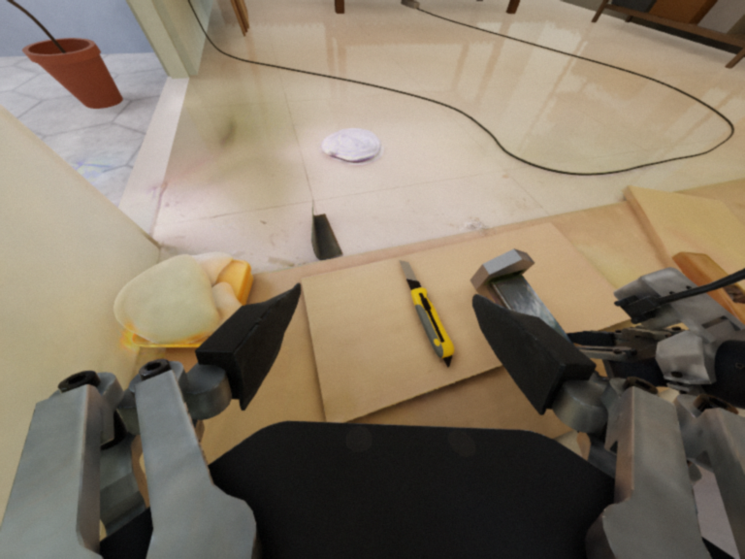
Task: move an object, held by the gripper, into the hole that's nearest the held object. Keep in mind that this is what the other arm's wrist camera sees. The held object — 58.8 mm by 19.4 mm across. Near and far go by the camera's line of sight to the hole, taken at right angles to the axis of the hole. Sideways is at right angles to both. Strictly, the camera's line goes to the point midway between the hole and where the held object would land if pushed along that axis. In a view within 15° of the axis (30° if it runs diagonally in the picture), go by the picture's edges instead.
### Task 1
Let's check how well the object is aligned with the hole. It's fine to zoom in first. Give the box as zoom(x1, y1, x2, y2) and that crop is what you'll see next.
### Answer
zoom(450, 230, 550, 330)
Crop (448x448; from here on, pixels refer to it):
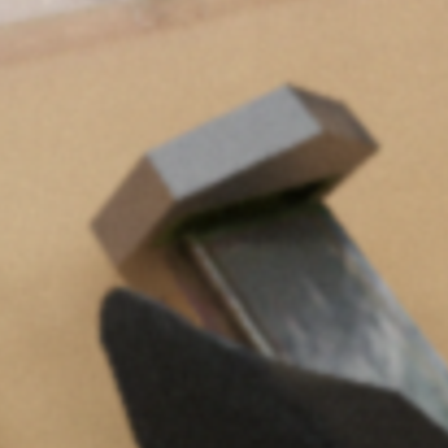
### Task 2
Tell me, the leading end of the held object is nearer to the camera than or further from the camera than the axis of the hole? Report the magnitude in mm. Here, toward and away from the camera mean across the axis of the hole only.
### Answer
Can't tell exactly from this view: probably between 14 mm nearer and 8 mm further. A closer look or another angle would help.
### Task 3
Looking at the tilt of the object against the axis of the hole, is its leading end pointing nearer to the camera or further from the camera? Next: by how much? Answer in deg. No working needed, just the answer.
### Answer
1.0° nearer
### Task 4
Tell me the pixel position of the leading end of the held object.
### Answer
[239, 225]
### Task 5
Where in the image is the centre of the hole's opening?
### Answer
[244, 211]
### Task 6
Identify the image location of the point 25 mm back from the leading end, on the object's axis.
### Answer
[280, 284]
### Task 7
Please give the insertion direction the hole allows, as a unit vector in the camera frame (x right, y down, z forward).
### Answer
[-0.29, -0.82, 0.49]
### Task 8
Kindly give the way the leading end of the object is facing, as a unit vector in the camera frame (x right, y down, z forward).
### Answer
[-0.30, -0.83, 0.48]
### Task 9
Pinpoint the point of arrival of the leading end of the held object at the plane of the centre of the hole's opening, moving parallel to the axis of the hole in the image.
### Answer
[236, 221]
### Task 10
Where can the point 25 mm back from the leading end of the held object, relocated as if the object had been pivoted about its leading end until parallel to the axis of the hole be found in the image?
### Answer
[280, 284]
